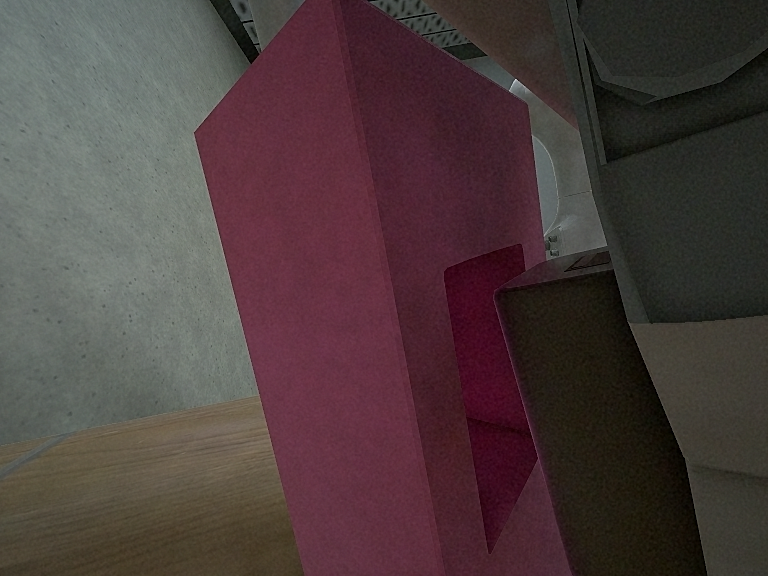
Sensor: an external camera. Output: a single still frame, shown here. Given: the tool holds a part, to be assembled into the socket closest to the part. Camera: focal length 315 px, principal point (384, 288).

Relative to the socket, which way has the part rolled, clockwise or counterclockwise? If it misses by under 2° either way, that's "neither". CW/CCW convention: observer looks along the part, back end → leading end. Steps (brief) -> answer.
Across its leading end, its midline runs from (514, 274) to (580, 511)
Matched to the socket, that would run from (515, 274) to (580, 512)
So it's rolled about 0°
Answer: neither
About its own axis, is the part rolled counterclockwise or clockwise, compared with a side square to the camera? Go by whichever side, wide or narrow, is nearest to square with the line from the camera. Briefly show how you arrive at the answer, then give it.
Across its leading end, its midline runs from (514, 274) to (580, 511)
Square to the camera, that would run from (535, 277) to (565, 545)
So it's rolled about 27° counterclockwise
Answer: Counterclockwise
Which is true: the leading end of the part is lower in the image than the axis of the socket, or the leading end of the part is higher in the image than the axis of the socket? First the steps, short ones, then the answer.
Leading end at (548, 395), socket at (508, 375)
Gap along the axis ≈ 6.9 mm
Pushed straight in, it lands at (507, 388)
Its miss has a component of 12.8 px down in the image
Scale that way ≈ 5.54 px/mm
Offset = 12.8 / 5.54 = 2.3 mm
Answer: Lower
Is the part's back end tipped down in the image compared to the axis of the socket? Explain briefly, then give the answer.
Leading end at (548, 395)
10 mm back along its center line: (619, 398)
If it were straight, that would be at (621, 407)
The difference has a component of 8.9 px up in the image
At about 7.0 px/mm, that's 8.9 / 7.0 = 1.3 mm
Its back end leans asin(1.3 / 10) = 7° that way, so its leading end points down in the image
Answer: No
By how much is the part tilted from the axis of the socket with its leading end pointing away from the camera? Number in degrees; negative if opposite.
3
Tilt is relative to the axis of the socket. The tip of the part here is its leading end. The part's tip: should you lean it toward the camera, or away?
toward
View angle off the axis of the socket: 69°
